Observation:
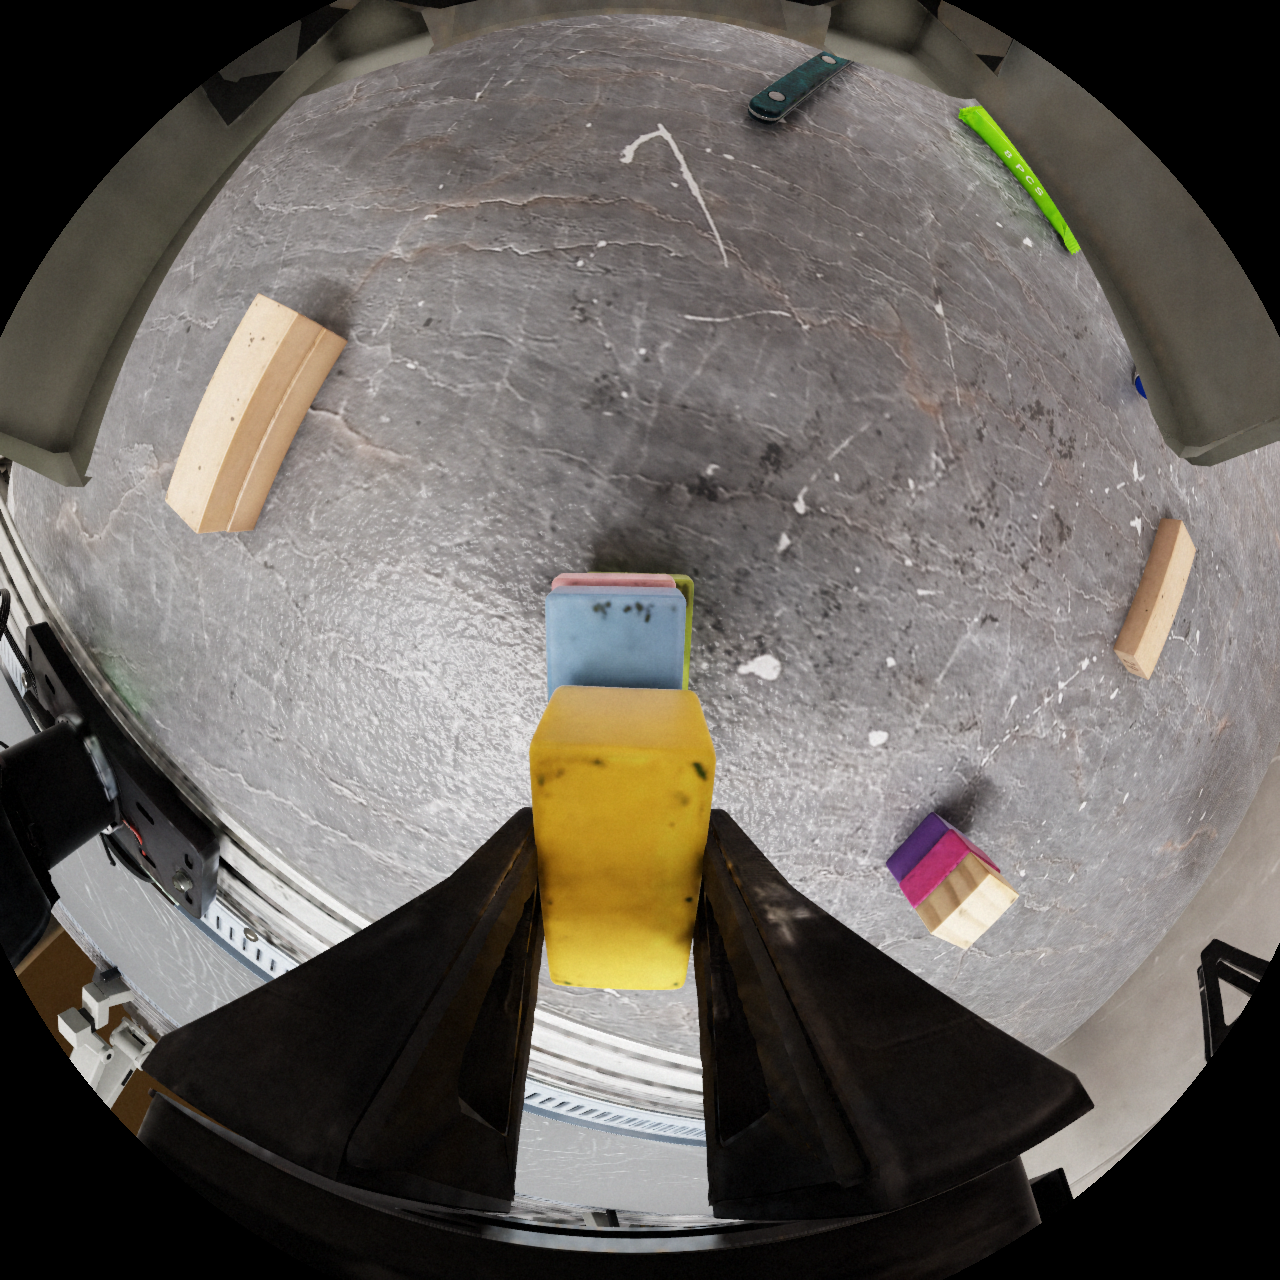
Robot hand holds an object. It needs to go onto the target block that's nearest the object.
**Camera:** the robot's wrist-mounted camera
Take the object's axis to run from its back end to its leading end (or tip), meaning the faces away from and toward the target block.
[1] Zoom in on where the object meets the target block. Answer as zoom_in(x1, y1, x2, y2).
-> zoom_in(310, 400, 930, 1020)
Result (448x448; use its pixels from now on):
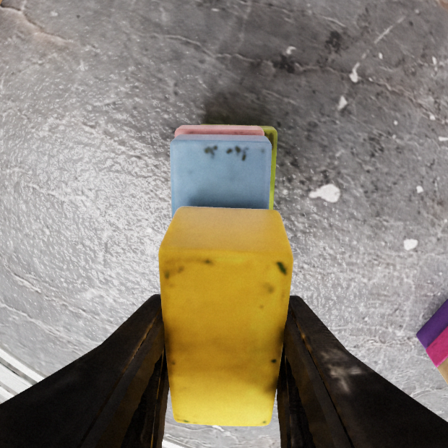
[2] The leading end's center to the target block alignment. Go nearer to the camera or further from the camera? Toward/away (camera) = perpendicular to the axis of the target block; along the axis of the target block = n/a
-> nearer
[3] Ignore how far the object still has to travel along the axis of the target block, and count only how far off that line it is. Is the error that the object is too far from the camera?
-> Yes
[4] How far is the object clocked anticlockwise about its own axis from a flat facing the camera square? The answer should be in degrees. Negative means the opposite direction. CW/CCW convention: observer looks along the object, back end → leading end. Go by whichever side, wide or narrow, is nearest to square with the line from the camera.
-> 0.7
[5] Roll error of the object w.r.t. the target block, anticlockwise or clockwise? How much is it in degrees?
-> clockwise, 0.8°
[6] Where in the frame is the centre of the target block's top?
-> (219, 242)
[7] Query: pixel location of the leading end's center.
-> (225, 294)
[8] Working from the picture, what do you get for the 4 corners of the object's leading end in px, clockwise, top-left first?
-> (177, 203), (279, 207), (264, 362), (183, 359)
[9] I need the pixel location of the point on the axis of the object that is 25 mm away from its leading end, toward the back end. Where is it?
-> (223, 348)
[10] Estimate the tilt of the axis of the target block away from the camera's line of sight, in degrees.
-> 24.9°
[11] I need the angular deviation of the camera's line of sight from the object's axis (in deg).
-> 33.3°
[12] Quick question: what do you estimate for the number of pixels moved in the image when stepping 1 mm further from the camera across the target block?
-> 3.0
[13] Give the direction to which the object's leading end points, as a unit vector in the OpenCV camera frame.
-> [-0.01, -0.23, 0.97]
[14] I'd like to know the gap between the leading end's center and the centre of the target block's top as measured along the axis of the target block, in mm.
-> 3.4 mm
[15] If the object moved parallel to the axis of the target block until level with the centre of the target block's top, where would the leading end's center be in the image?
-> (226, 289)
